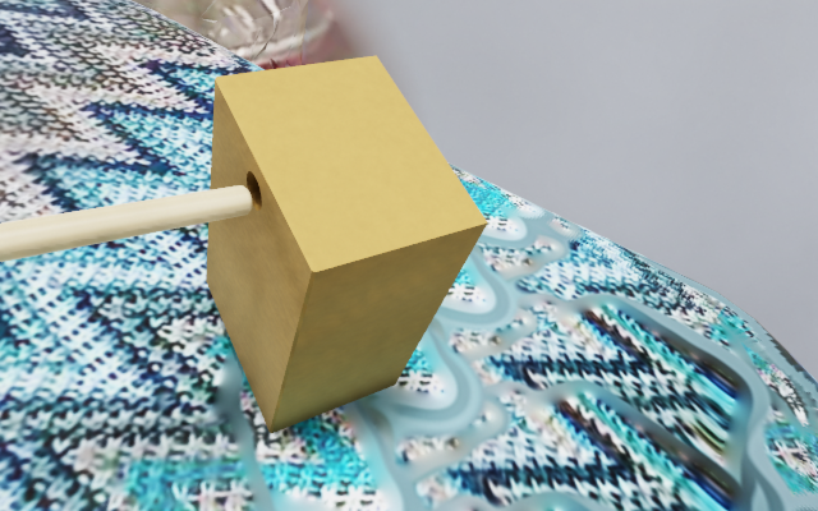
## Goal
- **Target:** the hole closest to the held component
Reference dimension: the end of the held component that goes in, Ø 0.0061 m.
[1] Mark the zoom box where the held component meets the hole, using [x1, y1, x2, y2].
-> [60, 80, 330, 350]
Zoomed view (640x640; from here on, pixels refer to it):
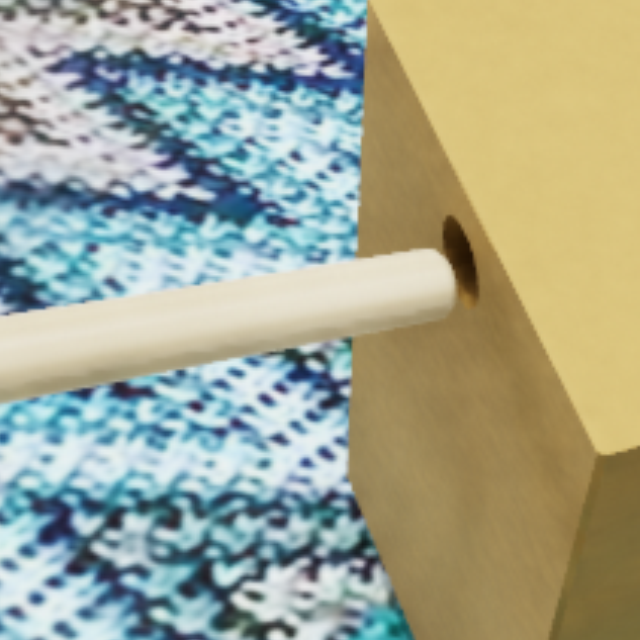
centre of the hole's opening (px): (460, 263)
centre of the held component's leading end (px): (448, 281)
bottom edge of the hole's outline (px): (472, 310)
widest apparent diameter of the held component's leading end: 72 px
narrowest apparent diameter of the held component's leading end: 23 px
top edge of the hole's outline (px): (448, 215)
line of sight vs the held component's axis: 72 degrees
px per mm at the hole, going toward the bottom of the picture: 11.6
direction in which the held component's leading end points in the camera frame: [0.84, -0.21, 0.50]
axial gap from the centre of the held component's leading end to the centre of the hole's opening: 3 mm
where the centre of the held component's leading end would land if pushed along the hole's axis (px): (478, 274)
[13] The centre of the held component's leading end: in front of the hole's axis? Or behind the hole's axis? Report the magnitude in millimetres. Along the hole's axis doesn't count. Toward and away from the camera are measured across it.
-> 4 mm in front
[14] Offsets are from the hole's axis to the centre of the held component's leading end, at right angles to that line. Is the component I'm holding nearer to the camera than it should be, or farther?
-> It's nearer than it should be.
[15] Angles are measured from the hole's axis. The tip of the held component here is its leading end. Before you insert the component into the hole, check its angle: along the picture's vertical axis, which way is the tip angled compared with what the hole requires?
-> Down
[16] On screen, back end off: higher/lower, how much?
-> Higher, 2°
